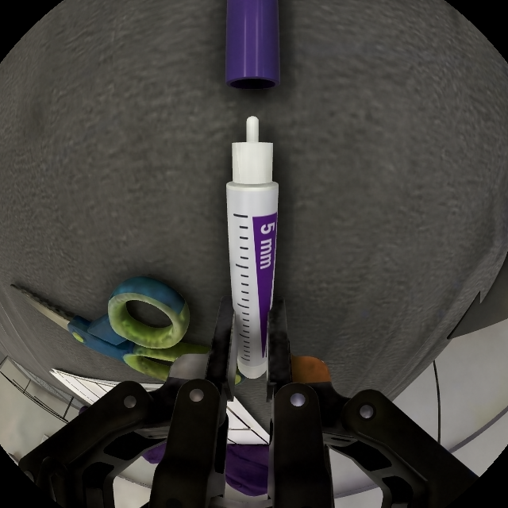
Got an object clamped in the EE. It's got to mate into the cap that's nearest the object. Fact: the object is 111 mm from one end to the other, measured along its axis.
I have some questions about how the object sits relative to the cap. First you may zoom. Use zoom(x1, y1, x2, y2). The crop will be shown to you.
zoom(160, 10, 400, 250)
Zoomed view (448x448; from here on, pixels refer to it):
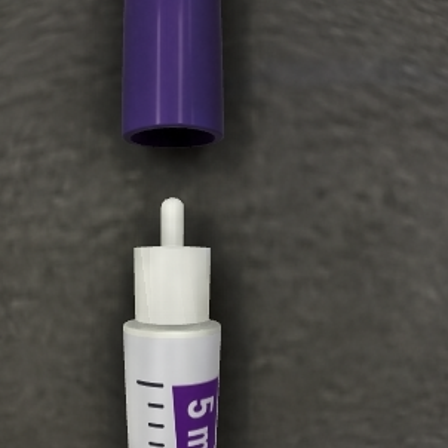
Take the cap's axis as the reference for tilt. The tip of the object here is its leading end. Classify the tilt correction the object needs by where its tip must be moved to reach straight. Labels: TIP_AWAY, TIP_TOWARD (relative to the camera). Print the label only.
TIP_TOWARD
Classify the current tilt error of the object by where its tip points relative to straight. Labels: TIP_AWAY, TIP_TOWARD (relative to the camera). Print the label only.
TIP_AWAY
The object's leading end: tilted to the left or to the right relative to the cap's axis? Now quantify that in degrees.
0°
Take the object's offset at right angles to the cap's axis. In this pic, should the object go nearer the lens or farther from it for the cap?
Farther
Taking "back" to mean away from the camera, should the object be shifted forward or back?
back
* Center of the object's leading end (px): [172, 197]
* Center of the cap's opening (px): [172, 138]
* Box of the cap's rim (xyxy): [130, 127, 215, 146]
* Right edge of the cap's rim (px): [215, 139]
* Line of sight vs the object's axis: 82°
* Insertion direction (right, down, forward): [0.00, -0.87, -0.50]
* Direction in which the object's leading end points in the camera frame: [0.00, -0.88, -0.47]
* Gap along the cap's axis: 10 mm
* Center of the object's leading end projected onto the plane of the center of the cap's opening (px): [172, 135]
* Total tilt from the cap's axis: 2°
